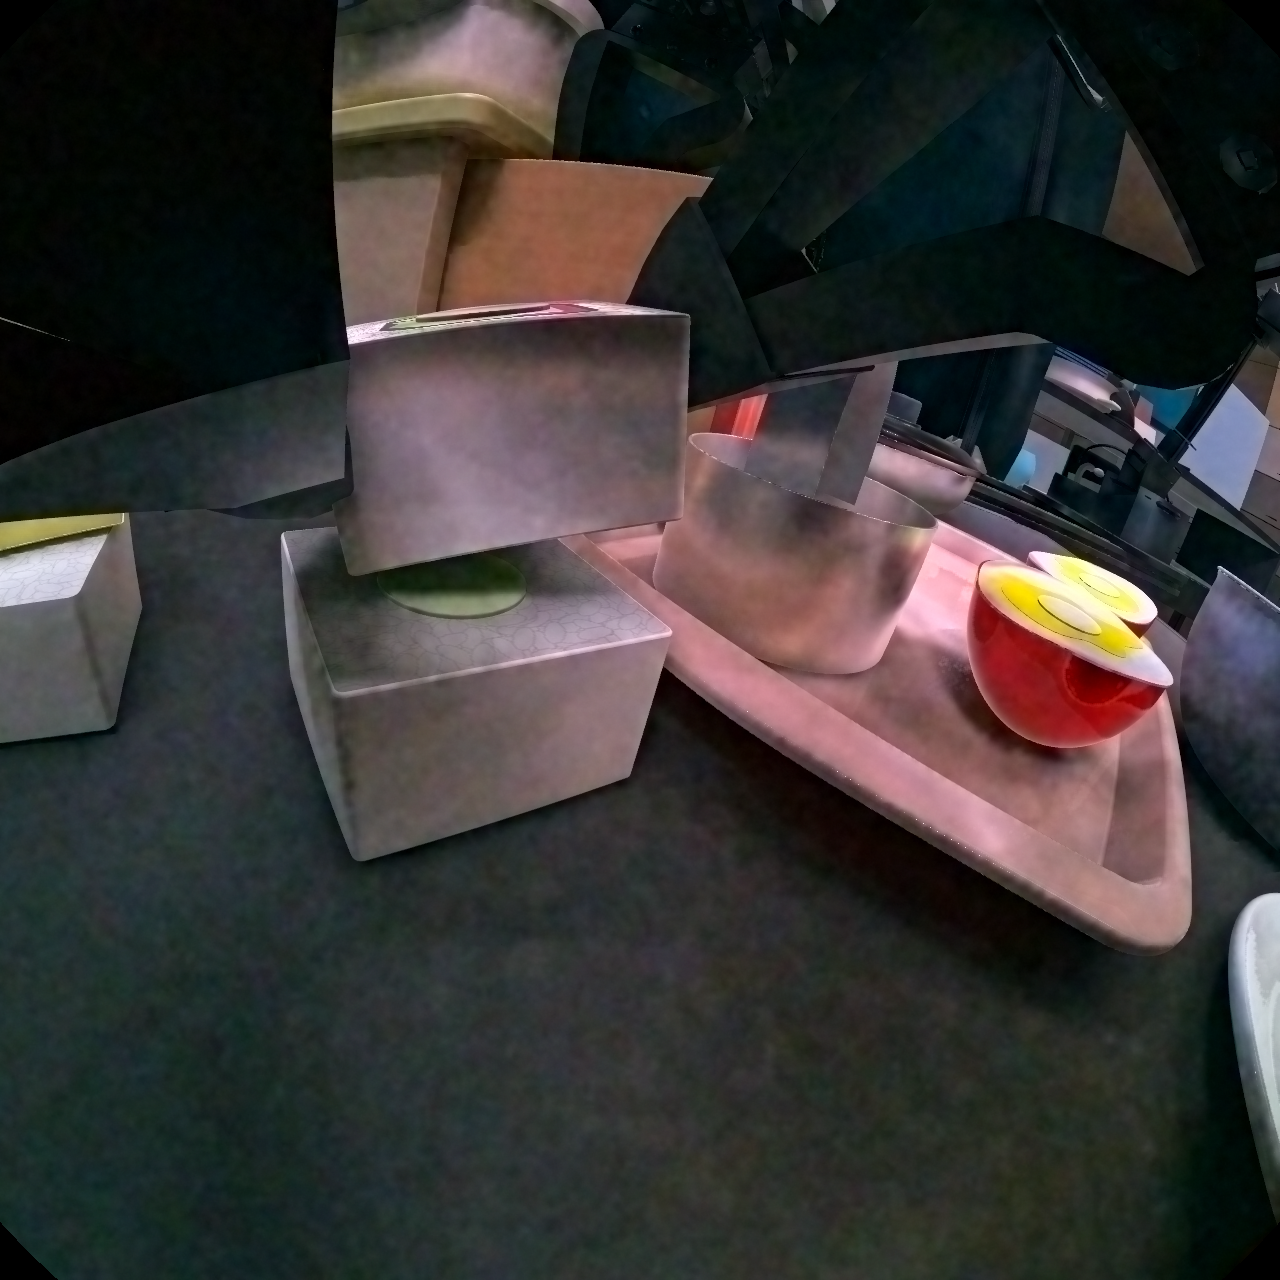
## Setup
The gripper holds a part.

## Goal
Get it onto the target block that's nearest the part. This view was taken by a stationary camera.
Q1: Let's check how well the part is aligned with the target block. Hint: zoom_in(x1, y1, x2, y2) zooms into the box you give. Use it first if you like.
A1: zoom_in(60, 200, 760, 900)
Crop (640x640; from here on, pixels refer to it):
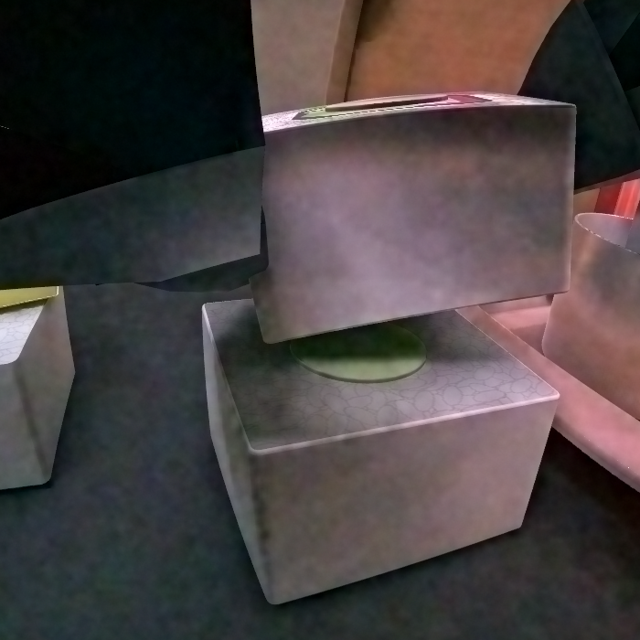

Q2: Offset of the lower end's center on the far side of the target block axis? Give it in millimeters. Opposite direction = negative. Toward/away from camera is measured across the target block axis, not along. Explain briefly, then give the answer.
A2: Lower end at (399, 266), target block at (364, 339)
Gap along the axis ≈ 6.5 mm
Pushed straight on, it lands at (393, 307)
Its miss has a component of 34.5 px farther from the camera
Scale that way ≈ 2.89 px/mm
Offset = 34.5 / 2.89 = 11.9 mm
=> 11.9

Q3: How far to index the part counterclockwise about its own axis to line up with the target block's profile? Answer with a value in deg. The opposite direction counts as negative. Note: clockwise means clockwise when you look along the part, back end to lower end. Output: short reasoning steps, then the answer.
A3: Across its lower end, its midline runs from (273, 289) to (520, 249)
Matched to the target block, that would run from (276, 302) to (505, 240)
So it's rolled about 16° clockwise
=> 16

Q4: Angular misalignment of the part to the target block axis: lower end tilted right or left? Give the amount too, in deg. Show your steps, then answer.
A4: Lower end at (399, 266)
20 mm back along its center line: (388, 127)
If it were straight, that would be at (423, 127)
The difference has a component of 34.8 px left
At about 7.5 px/mm, that's 34.8 / 7.5 = 4.6 mm
Its back end leans asin(4.6 / 20) = 13° that way, so its lower end points right
=> 13° right

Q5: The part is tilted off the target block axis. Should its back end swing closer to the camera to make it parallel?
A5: no

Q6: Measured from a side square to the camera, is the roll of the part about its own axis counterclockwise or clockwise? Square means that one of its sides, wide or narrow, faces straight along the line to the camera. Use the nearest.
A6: counterclockwise

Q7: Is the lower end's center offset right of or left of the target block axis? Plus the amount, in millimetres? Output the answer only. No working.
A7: 3.6 mm right

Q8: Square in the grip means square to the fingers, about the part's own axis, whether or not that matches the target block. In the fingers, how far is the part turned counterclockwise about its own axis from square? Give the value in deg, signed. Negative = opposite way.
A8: -16

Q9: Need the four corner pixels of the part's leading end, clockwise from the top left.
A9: (281, 249), (485, 218), (572, 297), (264, 351)

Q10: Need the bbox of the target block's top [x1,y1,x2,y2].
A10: [199, 283, 567, 450]

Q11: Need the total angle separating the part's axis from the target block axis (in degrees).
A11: 14
